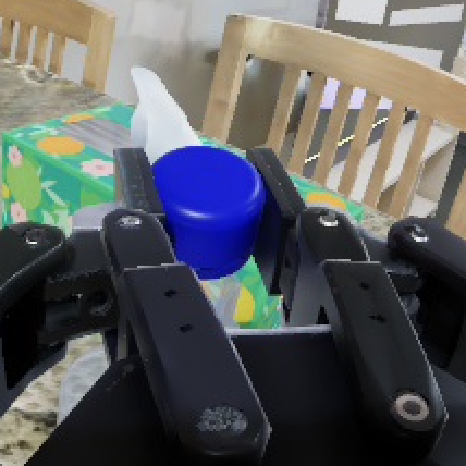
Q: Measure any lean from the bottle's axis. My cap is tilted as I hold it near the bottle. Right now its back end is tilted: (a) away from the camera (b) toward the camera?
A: b
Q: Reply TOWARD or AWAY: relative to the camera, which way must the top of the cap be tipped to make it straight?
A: AWAY
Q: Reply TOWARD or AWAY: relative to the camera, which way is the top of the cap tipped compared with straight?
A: TOWARD
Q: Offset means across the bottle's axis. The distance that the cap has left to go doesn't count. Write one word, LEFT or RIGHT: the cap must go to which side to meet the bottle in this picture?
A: RIGHT
